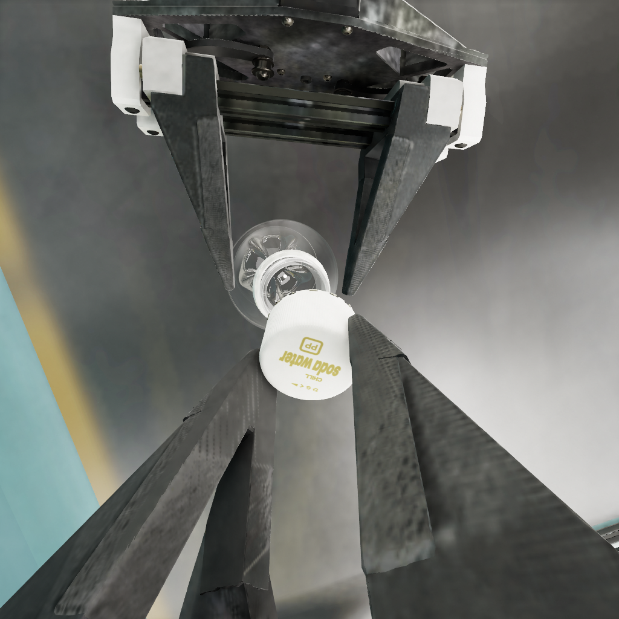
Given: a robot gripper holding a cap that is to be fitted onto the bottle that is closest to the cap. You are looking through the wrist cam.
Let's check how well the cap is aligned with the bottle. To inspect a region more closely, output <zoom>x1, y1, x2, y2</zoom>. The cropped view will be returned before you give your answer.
<zoom>220, 210, 430, 420</zoom>
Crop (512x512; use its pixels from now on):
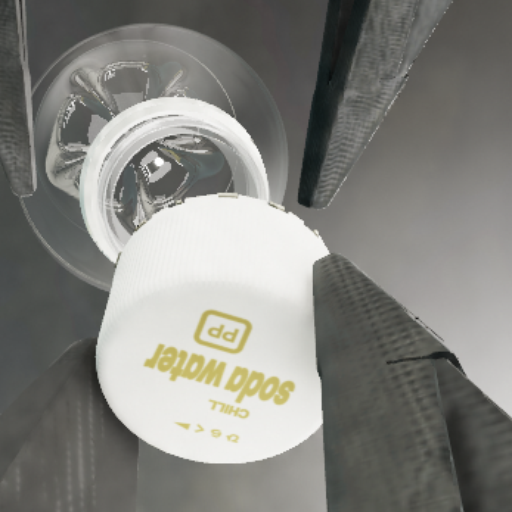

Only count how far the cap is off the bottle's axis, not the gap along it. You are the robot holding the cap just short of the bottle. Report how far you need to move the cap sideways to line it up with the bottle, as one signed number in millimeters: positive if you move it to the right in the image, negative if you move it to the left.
-4 mm

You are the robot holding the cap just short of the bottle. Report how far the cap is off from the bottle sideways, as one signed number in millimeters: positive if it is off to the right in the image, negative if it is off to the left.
+4 mm

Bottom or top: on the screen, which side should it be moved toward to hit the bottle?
top

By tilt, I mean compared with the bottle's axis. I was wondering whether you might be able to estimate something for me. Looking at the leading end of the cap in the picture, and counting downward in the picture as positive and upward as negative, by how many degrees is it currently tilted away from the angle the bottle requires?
-23.6°

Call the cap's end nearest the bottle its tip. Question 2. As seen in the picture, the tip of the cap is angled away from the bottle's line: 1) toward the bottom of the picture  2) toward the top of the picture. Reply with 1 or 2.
2
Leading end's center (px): [226, 289]
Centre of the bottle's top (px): [186, 207]
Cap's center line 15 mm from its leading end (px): [219, 362]
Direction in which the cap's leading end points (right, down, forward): [0.07, -0.54, 0.84]
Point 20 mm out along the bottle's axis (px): [201, 227]
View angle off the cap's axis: 36.2°

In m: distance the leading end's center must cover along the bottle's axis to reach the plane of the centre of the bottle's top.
Can't tell exactly from nearly end-on: roughly 0.001 to 0.016 m. A look from the side would settle it.
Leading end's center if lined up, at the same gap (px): [196, 220]
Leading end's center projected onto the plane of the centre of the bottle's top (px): [214, 270]
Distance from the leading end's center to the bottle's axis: 0.010 m
